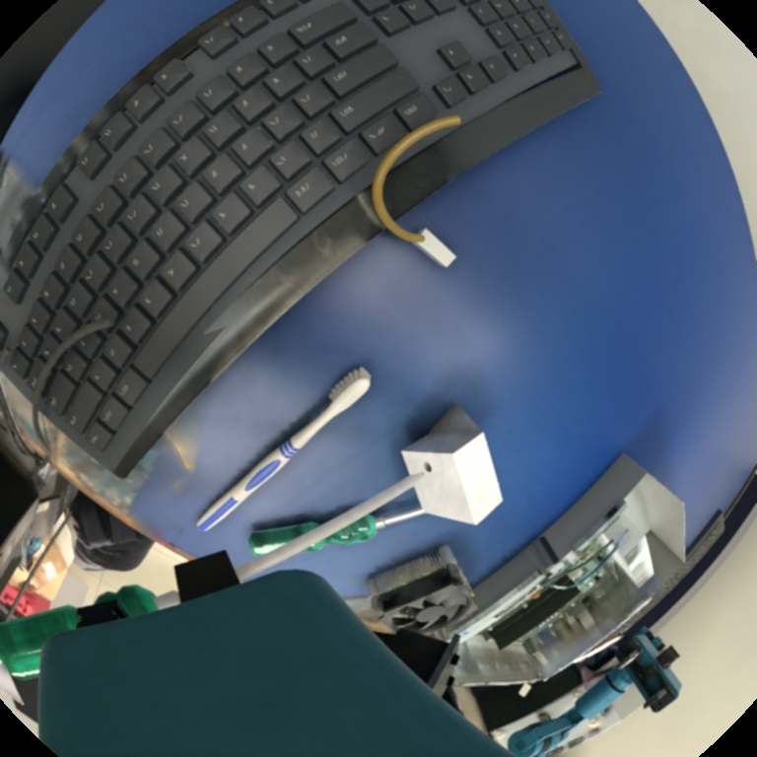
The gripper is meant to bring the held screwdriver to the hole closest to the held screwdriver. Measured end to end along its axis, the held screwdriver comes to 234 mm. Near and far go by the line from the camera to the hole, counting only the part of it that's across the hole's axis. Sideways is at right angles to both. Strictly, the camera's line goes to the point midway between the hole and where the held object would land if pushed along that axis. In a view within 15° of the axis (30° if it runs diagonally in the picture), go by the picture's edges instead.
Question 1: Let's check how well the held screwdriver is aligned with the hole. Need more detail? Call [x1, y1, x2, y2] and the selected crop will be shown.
[370, 430, 470, 530]
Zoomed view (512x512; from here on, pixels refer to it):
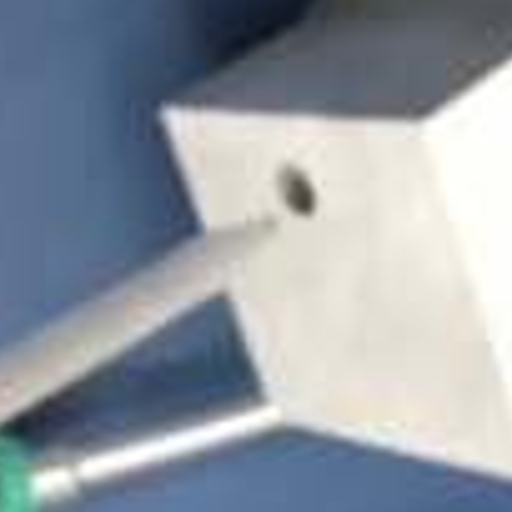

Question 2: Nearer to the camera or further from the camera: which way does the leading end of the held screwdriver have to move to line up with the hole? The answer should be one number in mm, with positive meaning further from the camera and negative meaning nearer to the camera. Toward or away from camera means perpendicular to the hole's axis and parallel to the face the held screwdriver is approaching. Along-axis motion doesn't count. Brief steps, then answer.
Leading end at (276, 221), hole at (295, 189)
Gap along the axis ≈ 7.7 mm
Pushed straight in, it lands at (323, 189)
Its miss has a component of 23.8 px nearer to the camera
Scale that way ≈ 4.79 px/mm
Offset = 23.8 / 4.79 = 5.0 mm
Final answer: 5.0

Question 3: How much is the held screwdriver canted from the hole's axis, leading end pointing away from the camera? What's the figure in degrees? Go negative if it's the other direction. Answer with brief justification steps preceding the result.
Leading end at (276, 221)
30 mm back along its center line: (81, 339)
If it were straight, that would be at (71, 353)
The difference has a component of 14.2 px nearer to the camera
At about 4.04 px/mm, that's 14.2 / 4.04 = 3.5 mm
Its tail end leans asin(3.5 / 30) = 7° that way, so its leading end points further from the camera
Final answer: 7

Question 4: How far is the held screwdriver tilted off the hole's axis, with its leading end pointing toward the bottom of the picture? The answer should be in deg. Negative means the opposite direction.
1
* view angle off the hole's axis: 57°
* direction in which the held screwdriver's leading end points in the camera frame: [0.74, -0.24, 0.63]
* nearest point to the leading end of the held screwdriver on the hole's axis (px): (248, 220)
